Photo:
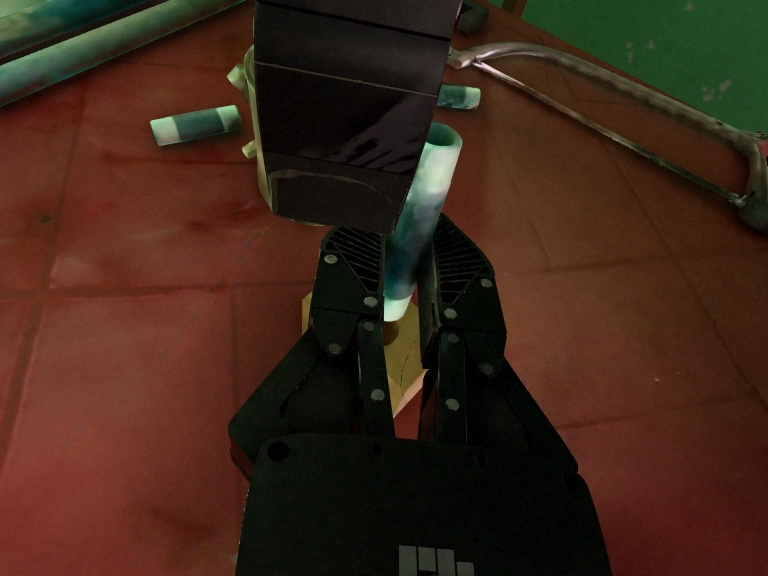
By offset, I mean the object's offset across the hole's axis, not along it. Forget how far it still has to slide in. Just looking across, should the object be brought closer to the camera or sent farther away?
farther away
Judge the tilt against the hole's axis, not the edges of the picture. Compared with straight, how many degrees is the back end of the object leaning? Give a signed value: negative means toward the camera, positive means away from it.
+10°
